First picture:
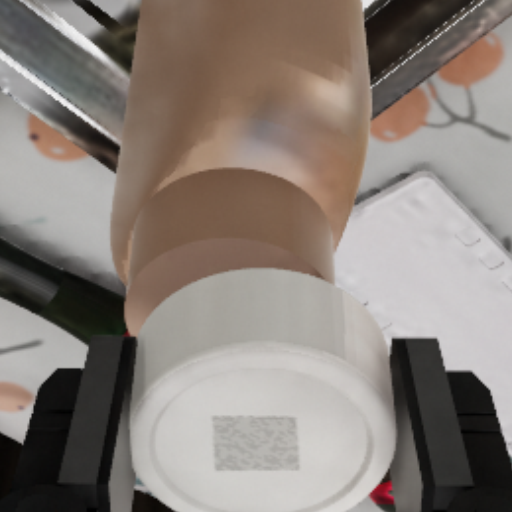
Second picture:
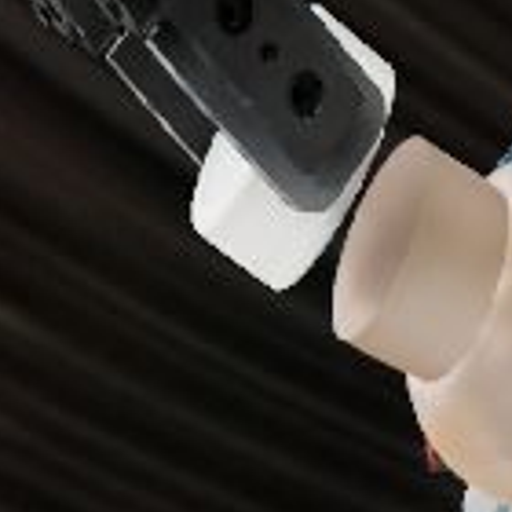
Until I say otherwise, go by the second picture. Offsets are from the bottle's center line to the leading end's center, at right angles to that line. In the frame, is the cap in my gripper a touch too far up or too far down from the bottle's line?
up
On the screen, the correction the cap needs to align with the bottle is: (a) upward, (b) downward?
(b) downward
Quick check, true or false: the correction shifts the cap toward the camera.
False
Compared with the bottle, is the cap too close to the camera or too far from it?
Too close
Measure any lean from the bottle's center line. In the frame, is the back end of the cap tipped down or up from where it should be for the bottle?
up
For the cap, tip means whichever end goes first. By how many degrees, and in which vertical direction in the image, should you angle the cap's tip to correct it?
5° up
